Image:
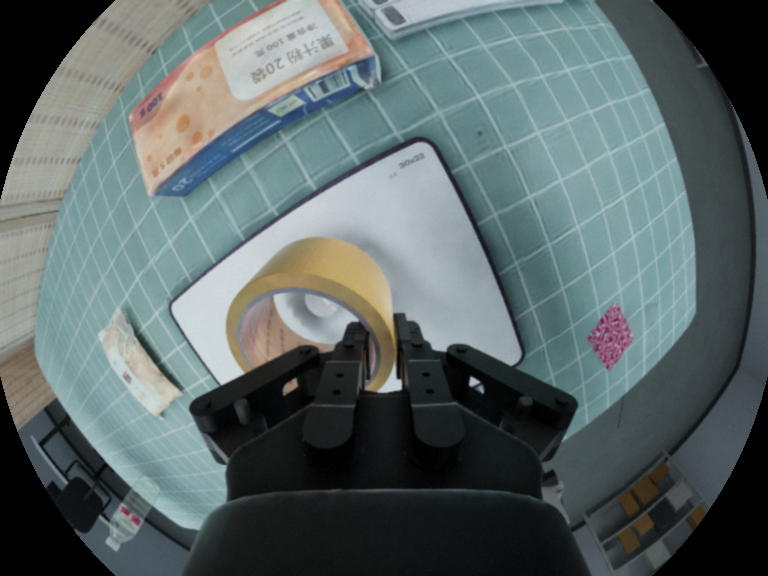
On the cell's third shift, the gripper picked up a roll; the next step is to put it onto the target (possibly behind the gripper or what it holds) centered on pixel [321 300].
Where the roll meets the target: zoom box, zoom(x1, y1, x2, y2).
zoom(230, 220, 420, 410)
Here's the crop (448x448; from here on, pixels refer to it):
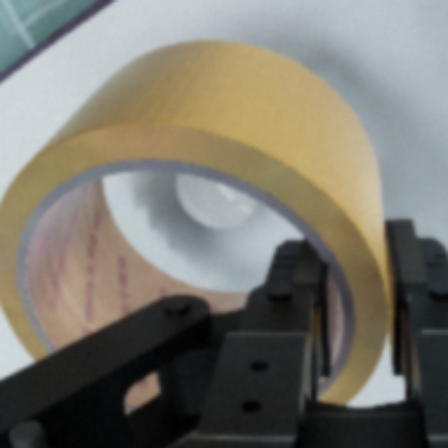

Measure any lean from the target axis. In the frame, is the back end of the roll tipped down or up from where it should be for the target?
down
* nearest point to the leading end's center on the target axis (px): (202, 210)
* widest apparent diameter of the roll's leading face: 314 px
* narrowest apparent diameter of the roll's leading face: 269 px

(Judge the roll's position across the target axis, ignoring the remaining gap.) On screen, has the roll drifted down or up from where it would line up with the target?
Up
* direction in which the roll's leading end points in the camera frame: [-0.01, -0.45, 0.89]
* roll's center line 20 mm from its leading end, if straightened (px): (205, 218)
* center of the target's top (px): (215, 190)
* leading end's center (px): (220, 193)
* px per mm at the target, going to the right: 2.9
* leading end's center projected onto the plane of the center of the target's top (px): (232, 175)
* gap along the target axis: 18.3 mm
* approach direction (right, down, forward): [0.00, -0.28, 0.96]

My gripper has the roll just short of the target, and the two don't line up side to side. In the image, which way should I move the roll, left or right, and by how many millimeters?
Left, 6.0 mm

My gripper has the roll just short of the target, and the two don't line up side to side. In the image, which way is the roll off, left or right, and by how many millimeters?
Right, 6.0 mm
